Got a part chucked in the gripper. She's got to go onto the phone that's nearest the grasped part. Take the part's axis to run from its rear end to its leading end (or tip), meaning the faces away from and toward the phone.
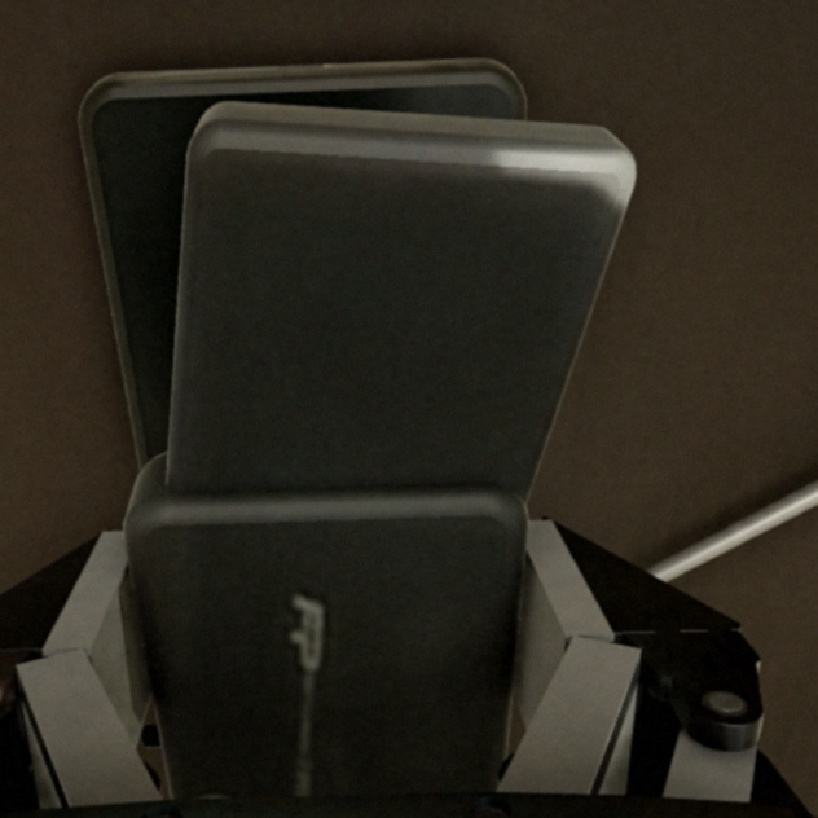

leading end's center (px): (339, 534)
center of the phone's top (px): (319, 474)
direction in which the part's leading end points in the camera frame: [-0.01, -0.54, 0.84]
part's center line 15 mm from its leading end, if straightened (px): (342, 596)
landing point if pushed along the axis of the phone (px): (334, 419)
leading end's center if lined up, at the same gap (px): (322, 594)

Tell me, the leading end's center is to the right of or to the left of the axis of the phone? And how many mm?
right, 3.2 mm

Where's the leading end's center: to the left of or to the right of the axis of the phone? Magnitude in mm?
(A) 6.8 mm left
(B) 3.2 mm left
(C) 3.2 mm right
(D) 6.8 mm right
C

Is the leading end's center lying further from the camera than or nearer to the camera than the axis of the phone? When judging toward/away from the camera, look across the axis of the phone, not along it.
nearer

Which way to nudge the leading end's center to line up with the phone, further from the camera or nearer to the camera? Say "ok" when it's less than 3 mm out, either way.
further

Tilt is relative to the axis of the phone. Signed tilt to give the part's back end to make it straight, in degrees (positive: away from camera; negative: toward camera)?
+3°

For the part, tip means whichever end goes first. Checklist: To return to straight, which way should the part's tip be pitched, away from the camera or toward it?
The tip should be pitched 3° toward the camera.

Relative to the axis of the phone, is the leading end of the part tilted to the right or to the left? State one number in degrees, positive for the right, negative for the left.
1
